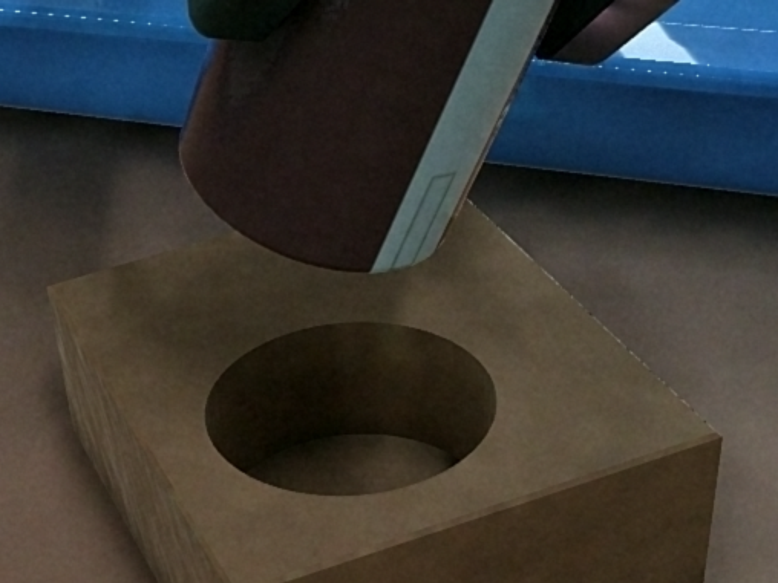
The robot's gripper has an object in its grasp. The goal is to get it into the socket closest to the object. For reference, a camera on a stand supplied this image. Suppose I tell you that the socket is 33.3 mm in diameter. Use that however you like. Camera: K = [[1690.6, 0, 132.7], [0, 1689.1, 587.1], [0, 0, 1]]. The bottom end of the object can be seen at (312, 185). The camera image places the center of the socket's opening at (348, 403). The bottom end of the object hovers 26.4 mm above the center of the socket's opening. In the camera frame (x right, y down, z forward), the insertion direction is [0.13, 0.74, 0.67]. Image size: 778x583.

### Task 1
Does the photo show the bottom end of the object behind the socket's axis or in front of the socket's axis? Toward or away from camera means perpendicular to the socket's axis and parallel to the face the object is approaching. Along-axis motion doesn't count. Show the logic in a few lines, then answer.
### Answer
Leading end at (312, 185), socket at (348, 403)
Gap along the axis ≈ 26.4 mm
Pushed straight in, it lands at (325, 387)
Its miss has a component of 18.0 px away from the viewer
Scale that way ≈ 5.11 px/mm
Offset = 18.0 / 5.11 = 3.5 mm
=> Behind
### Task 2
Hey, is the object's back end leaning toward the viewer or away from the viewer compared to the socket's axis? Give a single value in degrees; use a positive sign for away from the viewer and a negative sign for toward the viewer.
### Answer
-5
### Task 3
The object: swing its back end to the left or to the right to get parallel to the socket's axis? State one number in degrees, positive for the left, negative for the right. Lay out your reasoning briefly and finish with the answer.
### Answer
Leading end at (312, 185)
20 mm back along its center line: (379, 18)
If it were straight, that would be at (301, 3)
The difference has a component of 77.0 px to the right
At about 10.31 px/mm, that's 77.0 / 10.31 = 7.5 mm
Its back end leans asin(7.5 / 20) = 22° that way, so its leading end points to the left
=> 22
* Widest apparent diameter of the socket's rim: 292 px
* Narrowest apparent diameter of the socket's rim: 172 px
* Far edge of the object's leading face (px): (313, 108)
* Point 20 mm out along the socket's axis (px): (340, 252)
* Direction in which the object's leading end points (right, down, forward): [-0.25, 0.64, 0.73]
